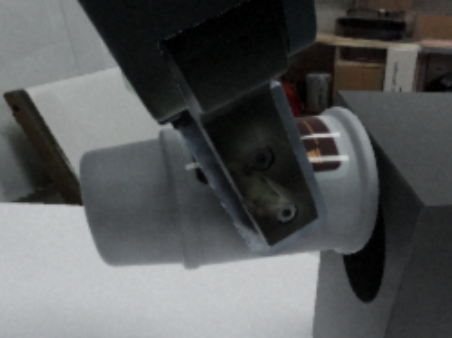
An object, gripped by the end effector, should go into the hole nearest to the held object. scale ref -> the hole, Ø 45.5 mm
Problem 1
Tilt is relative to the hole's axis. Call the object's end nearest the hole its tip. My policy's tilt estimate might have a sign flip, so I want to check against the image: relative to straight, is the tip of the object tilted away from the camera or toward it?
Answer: The tip is tilted away from the camera.

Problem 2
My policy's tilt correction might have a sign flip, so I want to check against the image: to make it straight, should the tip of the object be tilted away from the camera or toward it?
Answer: The tip should be tilted toward the camera.

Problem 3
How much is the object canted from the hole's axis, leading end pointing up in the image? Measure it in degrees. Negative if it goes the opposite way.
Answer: 5

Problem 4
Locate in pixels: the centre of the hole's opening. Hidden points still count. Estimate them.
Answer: (358, 234)

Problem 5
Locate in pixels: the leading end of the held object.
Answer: (344, 182)

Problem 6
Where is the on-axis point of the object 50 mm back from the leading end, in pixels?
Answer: (178, 203)

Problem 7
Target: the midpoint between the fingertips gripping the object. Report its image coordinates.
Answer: (269, 202)

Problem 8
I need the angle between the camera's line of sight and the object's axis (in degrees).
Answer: 65°

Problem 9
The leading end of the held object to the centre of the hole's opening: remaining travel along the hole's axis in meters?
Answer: 0.005 m

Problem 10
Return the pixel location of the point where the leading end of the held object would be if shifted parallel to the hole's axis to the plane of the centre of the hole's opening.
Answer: (358, 182)

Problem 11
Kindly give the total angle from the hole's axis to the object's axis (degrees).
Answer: 10°
